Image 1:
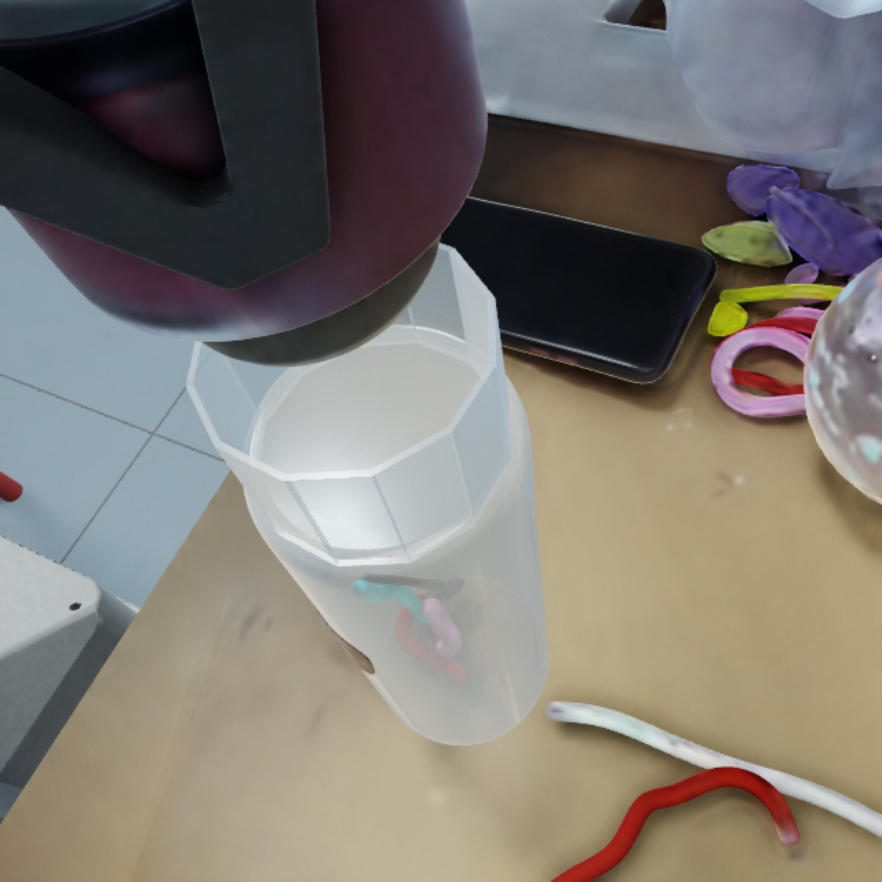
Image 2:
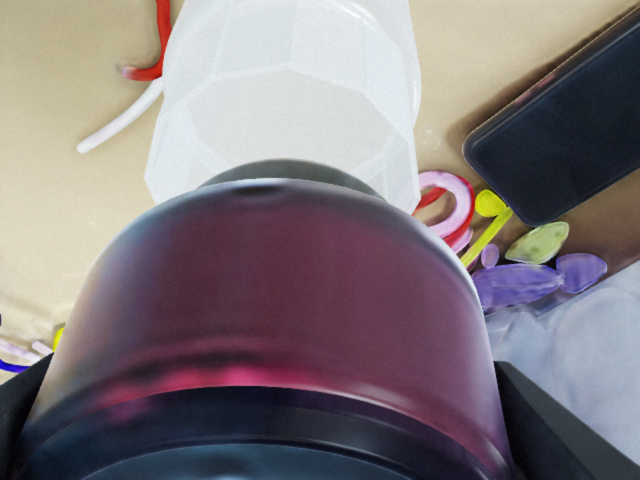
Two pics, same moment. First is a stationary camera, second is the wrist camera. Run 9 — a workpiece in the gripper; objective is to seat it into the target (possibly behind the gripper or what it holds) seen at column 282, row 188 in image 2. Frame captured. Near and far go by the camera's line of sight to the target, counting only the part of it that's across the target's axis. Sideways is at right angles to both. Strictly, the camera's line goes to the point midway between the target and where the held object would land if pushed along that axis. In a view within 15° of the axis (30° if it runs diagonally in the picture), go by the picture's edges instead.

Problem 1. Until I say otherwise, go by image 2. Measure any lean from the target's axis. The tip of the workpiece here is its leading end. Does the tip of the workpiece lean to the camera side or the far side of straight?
It leans to the far side, by 4°.
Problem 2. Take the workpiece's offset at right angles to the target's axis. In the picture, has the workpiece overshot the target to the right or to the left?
It has overshot to the right.
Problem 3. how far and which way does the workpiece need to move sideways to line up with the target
2.9 mm left
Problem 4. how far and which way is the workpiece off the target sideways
2.9 mm right
